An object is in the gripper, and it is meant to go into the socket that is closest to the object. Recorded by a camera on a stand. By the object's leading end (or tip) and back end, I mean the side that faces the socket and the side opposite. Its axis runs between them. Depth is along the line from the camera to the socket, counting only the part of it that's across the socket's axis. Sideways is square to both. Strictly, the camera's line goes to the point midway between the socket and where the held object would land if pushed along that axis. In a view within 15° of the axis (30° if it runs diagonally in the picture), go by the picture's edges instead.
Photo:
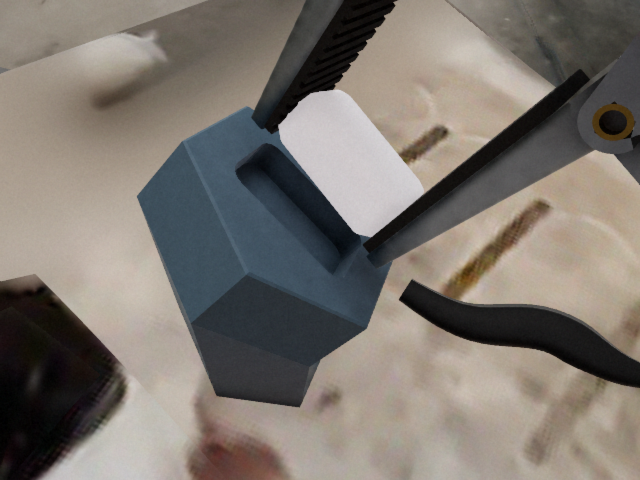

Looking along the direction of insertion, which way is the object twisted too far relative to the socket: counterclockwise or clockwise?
clockwise

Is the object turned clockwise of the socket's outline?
Yes.

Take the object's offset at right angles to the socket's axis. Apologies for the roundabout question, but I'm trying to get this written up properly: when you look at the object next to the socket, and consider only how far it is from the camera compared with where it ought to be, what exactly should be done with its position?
Move it closer to the camera

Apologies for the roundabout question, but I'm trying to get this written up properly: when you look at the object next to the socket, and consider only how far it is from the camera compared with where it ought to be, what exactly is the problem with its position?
It's too far from the camera
